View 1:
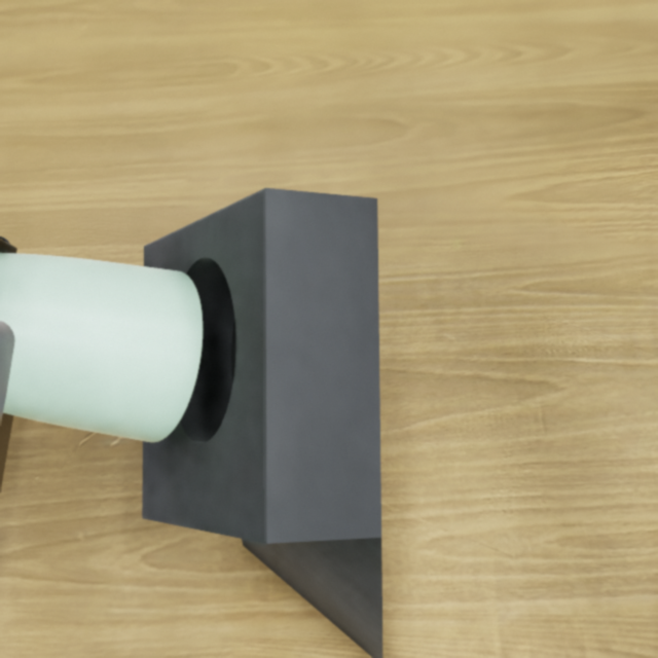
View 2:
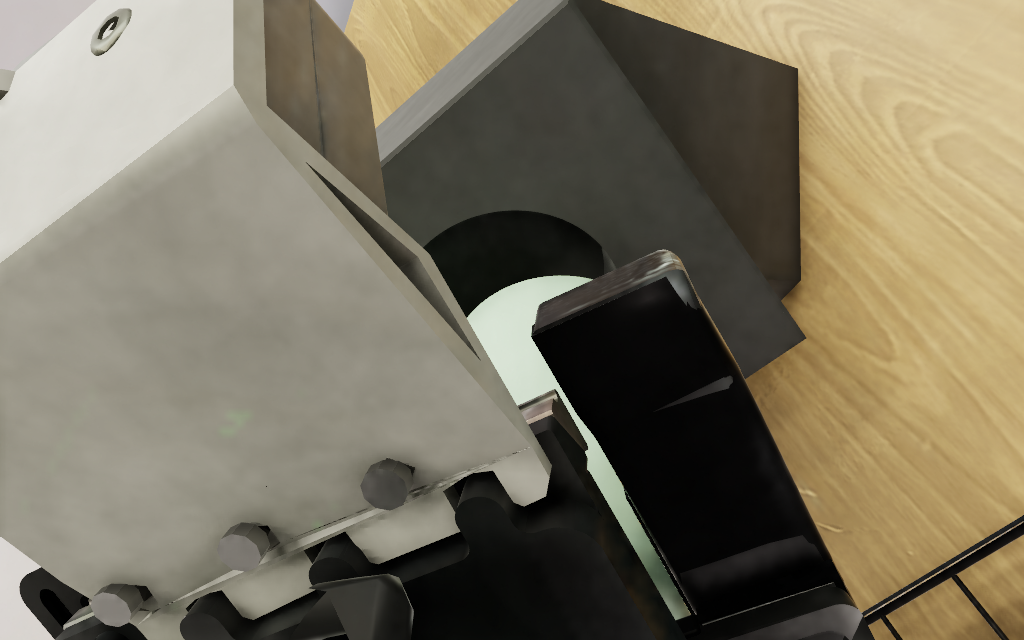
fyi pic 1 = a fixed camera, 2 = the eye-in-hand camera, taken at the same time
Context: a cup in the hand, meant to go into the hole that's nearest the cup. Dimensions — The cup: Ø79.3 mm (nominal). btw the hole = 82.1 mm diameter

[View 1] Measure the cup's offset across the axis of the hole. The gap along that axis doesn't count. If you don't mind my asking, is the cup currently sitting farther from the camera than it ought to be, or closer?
farther
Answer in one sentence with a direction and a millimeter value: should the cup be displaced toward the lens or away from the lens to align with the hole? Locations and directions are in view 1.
It should be displaced 24.6 mm toward the lens.
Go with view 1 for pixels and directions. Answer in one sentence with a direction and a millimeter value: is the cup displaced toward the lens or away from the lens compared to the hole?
It is displaced 24.6 mm away from the lens.
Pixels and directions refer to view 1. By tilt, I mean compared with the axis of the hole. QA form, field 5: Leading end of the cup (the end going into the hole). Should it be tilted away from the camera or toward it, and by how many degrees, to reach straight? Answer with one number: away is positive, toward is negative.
-5°
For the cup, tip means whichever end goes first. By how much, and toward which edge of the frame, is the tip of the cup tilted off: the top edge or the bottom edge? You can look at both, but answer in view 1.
7° toward the bottom edge
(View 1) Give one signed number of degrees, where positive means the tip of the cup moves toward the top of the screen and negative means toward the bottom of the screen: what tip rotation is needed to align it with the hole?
7
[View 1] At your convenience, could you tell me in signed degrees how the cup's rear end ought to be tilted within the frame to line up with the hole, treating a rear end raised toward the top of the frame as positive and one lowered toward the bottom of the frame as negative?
-7°
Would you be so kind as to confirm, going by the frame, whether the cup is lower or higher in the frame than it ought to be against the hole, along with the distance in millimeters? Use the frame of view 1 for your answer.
Lower, 3.1 mm
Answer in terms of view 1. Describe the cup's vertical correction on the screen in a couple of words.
Move it up
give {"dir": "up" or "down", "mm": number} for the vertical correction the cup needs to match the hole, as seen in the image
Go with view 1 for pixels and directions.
{"dir": "up", "mm": 3.1}
